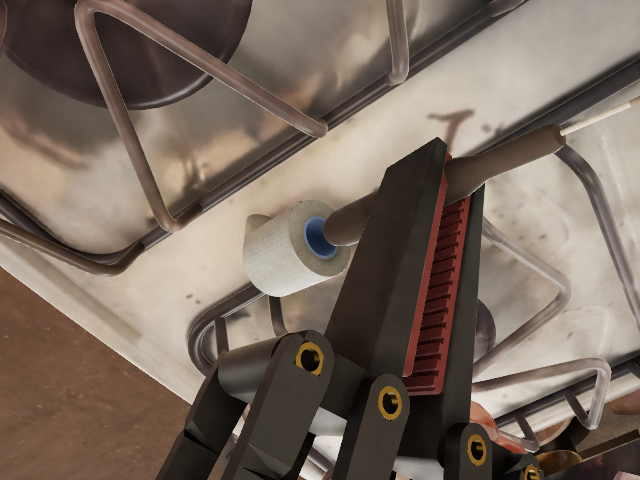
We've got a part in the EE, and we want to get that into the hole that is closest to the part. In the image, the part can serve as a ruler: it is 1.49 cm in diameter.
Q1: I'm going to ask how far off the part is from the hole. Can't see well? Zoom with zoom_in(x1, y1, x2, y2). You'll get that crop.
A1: zoom_in(250, 170, 370, 290)
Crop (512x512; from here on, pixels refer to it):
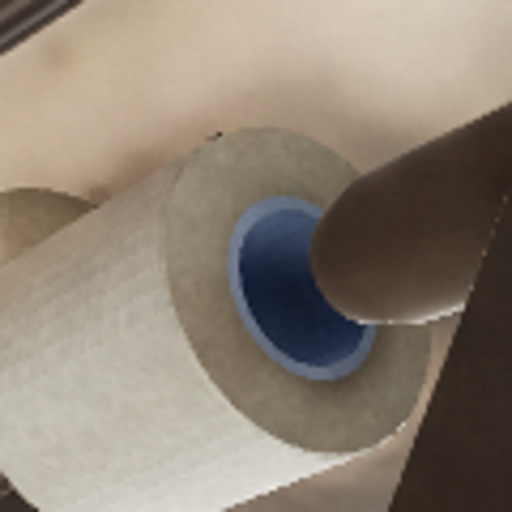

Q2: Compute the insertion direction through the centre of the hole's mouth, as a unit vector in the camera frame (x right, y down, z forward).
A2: [-0.64, 0.31, 0.71]

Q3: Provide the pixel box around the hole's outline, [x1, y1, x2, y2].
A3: [238, 208, 367, 367]

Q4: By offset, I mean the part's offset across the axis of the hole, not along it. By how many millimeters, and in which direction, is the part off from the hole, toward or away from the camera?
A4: 2.5 mm toward the camera

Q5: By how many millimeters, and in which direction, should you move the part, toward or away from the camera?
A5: 2.5 mm away from the camera

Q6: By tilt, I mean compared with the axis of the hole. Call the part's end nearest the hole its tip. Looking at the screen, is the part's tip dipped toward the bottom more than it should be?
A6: No

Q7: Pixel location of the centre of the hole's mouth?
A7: (305, 287)

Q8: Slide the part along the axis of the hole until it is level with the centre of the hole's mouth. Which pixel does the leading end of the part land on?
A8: (290, 297)

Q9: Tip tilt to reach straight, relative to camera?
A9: 8° toward the camera.

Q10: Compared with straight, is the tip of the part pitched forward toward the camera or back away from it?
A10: The tip is pitched back away from the camera.

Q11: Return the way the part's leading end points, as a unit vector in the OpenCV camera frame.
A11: [-0.56, 0.24, 0.80]

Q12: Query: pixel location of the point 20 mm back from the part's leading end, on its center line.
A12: (487, 207)

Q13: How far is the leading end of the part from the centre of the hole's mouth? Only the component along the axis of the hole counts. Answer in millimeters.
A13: 9.9 mm

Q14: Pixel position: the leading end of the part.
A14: (355, 265)

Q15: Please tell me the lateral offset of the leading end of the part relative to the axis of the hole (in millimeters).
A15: 2.6 mm
